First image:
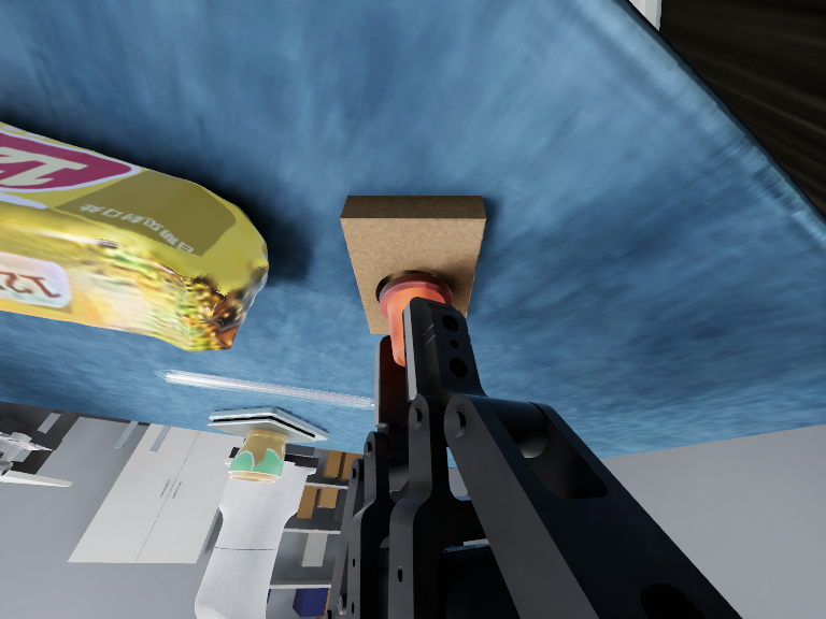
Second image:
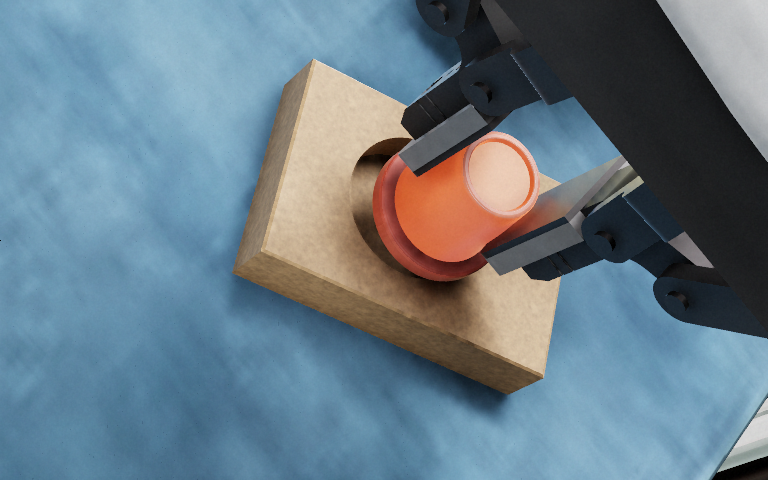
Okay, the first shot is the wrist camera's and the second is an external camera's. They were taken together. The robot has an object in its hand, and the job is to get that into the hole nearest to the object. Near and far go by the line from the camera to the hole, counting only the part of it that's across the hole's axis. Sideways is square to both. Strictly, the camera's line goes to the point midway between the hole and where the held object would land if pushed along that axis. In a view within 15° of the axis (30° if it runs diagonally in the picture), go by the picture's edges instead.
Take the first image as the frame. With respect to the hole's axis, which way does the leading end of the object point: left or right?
left
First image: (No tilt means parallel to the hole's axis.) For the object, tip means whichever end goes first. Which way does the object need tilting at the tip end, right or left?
Right
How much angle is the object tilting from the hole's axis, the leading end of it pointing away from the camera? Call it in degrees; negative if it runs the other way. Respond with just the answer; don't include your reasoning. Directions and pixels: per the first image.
-0.7
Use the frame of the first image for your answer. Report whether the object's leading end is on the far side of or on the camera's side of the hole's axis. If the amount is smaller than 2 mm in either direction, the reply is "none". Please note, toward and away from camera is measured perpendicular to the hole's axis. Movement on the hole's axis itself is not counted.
camera's side
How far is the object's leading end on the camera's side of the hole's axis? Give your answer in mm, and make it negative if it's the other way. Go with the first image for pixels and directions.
3
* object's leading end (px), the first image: (415, 298)
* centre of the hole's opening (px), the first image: (412, 296)
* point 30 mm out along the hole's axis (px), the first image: (409, 351)
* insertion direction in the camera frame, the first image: [0.05, -0.79, 0.61]
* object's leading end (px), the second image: (434, 213)
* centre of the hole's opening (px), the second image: (415, 207)
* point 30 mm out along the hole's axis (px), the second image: (484, 160)
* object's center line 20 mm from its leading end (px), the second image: (477, 188)
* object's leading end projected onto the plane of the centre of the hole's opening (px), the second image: (426, 218)
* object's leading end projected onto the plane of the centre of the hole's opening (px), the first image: (415, 292)
